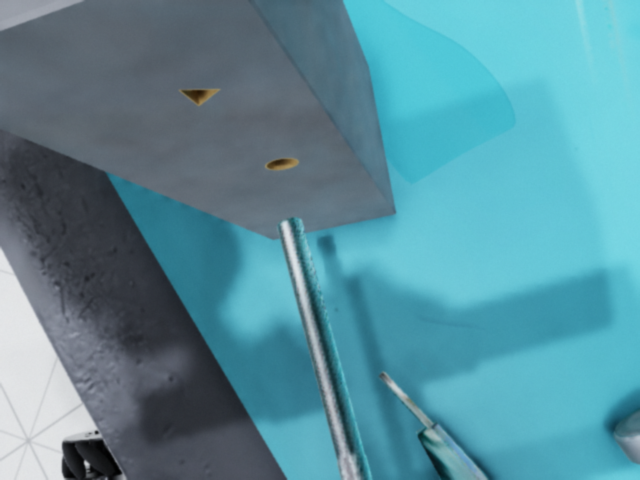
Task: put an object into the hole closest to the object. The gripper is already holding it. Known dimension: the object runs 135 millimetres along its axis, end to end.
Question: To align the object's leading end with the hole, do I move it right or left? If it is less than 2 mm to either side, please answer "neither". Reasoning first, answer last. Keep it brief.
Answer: Leading end at (288, 220), hole at (282, 164)
Gap along the axis ≈ 10.9 mm
Pushed straight in, it lands at (281, 170)
Its miss has a component of 1.6 px left
Scale that way ≈ 4.92 px/mm
Offset = 1.6 / 4.92 = 0.3 mm
=> neither

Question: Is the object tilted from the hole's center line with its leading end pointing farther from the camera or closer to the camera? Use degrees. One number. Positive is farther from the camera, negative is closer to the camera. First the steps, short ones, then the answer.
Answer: If it were straight, the object would be seen about 76° from end-on
It's seen about 75° from end-on
Its rear end leans 76 - 75 = 1° closer to the camera, so its leading end points farther from the camera
=> 1

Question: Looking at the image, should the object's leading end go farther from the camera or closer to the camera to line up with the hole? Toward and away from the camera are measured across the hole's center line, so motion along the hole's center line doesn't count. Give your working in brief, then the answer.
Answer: Leading end at (288, 220), hole at (282, 164)
Gap along the axis ≈ 10.9 mm
Pushed straight in, it lands at (281, 170)
Its miss has a component of 5.7 px farther from the camera
Scale that way ≈ 1.65 px/mm
Offset = 5.7 / 1.65 = 3.5 mm
=> Closer

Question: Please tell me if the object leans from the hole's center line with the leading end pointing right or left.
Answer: Left

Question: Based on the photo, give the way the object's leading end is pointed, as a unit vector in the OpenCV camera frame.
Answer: [-0.26, -0.94, 0.21]

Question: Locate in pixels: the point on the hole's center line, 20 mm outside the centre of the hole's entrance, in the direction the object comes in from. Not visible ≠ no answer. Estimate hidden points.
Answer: (296, 261)

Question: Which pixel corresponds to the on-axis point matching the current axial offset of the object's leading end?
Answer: (289, 216)

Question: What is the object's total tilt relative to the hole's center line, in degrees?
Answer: 6°
